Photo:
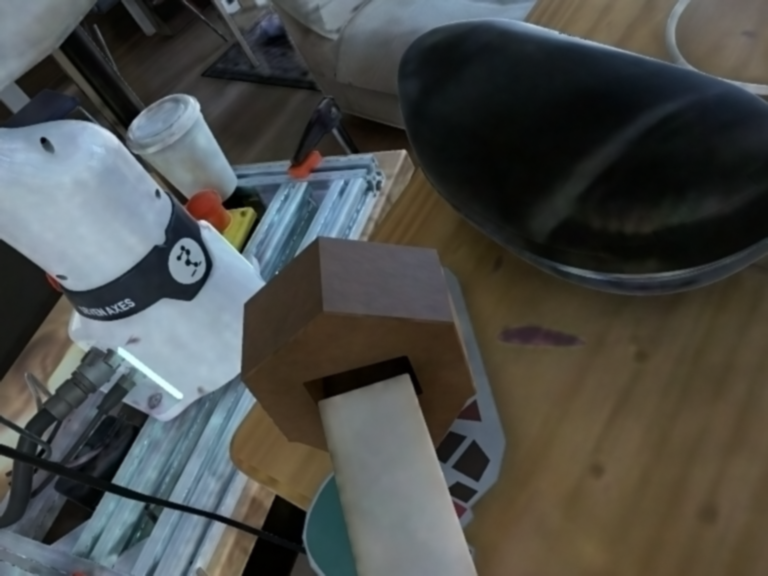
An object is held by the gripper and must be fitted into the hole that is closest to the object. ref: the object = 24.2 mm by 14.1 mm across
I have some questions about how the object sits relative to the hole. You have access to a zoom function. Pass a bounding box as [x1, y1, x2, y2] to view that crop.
[160, 266, 470, 576]
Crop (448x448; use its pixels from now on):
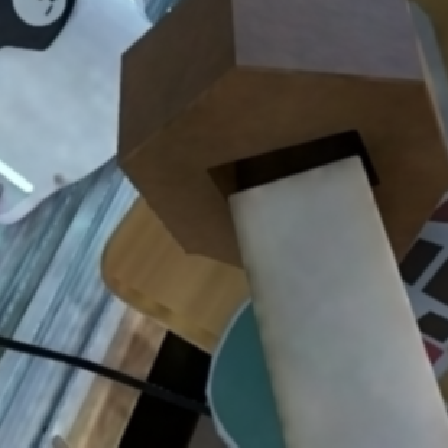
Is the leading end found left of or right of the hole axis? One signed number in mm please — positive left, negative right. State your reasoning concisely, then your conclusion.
Leading end at (299, 192), hole at (295, 176)
Gap along the axis ≈ 4.9 mm
Pushed straight in, it lands at (297, 169)
Its miss has a component of 2.7 px right
Scale that way ≈ 5.42 px/mm
Offset = 2.7 / 5.42 = 0.5 mm
Answer: -0.5
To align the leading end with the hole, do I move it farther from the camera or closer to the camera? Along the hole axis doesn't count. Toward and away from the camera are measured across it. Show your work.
Leading end at (299, 192), hole at (295, 176)
Gap along the axis ≈ 4.9 mm
Pushed straight in, it lands at (297, 169)
Its miss has a component of 6.7 px closer to the camera
Scale that way ≈ 3.2 px/mm
Offset = 6.7 / 3.2 = 2.1 mm
Answer: Farther
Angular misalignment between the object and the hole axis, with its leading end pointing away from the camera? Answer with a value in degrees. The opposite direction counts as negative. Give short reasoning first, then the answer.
If it were straight, the object would be seen about 55° from end-on
It's seen about 61° from end-on
Its back end leans 61 - 55 = 6° farther from the camera, so its leading end points closer to the camera
Answer: -6
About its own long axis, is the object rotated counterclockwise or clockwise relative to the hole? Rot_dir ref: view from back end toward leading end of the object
Clockwise
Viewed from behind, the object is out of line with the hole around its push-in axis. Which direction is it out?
Clockwise
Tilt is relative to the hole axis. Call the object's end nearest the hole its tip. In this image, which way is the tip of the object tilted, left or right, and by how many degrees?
Left, 8 degrees
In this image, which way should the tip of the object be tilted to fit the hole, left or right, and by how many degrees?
Right, 8 degrees
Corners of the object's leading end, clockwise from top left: (226, 194), (358, 152), (368, 189), (244, 229)
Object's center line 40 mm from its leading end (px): (362, 411)
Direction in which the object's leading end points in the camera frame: [-0.26, -0.75, 0.61]
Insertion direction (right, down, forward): [-0.11, -0.71, 0.69]
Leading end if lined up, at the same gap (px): (297, 199)
